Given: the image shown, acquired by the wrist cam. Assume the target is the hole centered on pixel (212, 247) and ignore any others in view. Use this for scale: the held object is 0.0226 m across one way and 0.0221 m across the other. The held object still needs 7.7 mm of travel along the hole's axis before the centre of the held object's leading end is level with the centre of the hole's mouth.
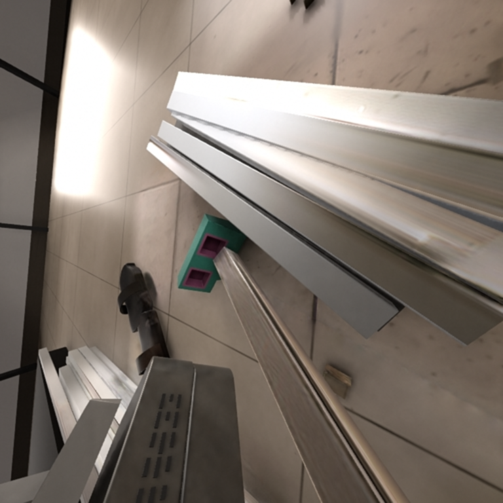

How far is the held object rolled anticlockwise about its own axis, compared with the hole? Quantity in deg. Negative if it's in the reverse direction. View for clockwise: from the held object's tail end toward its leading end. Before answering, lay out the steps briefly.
Across its leading end, its midline runs from [220, 264] to [231, 250]
Matched to the hole, that would run from [221, 264] to [229, 249]
So it's rolled about 13° clockwise
=> -13
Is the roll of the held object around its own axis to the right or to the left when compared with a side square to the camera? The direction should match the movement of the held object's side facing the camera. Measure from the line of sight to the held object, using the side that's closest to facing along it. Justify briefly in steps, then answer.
Across its leading end, its midline runs from [220, 264] to [231, 250]
Square to the camera, that would run from [217, 261] to [233, 252]
So it's rolled about 26° to the left
=> Left
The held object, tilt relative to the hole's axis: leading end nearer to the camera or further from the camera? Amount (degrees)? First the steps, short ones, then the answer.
If it were straight, the held object would be seen about 34° from end-on
It's seen about 37° from end-on
Its tail end leans 37 - 34 = 3° further from the camera, so its leading end points nearer to the camera
=> Nearer, 3°
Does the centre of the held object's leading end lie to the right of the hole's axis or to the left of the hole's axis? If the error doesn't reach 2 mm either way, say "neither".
Right
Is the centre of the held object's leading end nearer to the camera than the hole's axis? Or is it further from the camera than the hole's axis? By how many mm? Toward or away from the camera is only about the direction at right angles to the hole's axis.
Further, 15.3 mm
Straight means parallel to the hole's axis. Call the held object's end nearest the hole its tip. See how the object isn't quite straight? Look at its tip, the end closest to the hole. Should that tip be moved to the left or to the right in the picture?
Right
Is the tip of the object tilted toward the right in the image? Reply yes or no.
no
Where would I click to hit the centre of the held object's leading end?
[225, 257]
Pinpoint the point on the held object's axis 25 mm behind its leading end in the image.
[232, 269]
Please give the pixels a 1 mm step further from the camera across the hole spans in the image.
0.7
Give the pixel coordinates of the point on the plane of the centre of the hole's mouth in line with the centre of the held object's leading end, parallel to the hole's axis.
[224, 254]
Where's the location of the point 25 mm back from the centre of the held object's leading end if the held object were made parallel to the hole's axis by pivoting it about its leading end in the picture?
[231, 269]
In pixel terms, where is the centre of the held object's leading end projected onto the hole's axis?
[214, 250]
